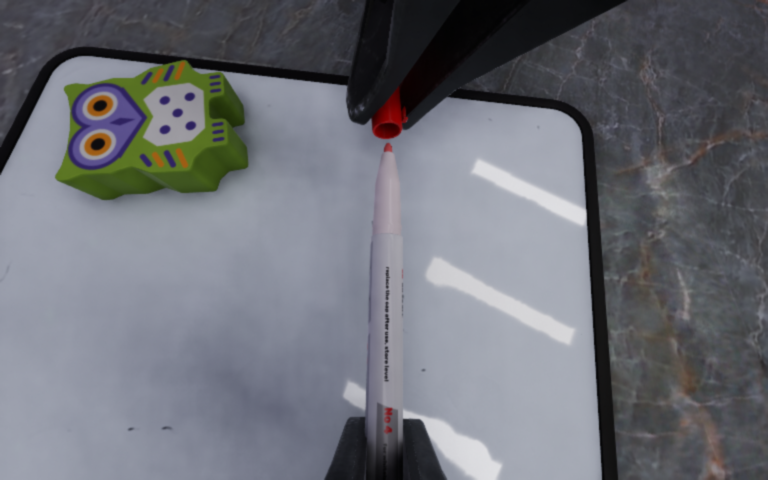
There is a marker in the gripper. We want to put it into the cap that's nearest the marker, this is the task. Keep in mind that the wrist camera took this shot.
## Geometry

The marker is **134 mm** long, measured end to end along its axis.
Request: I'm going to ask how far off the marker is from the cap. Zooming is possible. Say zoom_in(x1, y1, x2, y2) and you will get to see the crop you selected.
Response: zoom_in(320, 80, 450, 210)
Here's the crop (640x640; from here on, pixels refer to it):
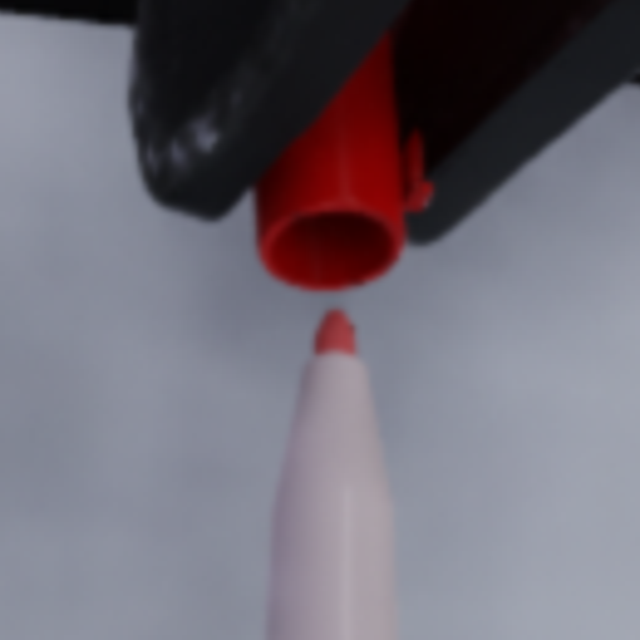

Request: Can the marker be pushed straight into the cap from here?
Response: Not yet. Swing the marker's rear end 5° to the right, pivoting on its leading end. Move the marker 2.2 mm further from the camera. Then guide it straight in.
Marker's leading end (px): [336, 312]
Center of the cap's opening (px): [331, 249]
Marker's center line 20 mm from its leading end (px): [332, 585]
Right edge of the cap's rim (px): [393, 243]
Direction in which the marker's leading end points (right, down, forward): [0.02, -0.97, 0.25]
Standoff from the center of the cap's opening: 6.4 mm
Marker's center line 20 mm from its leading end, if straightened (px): [357, 585]
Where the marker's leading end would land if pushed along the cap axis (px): [330, 230]
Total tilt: 5°
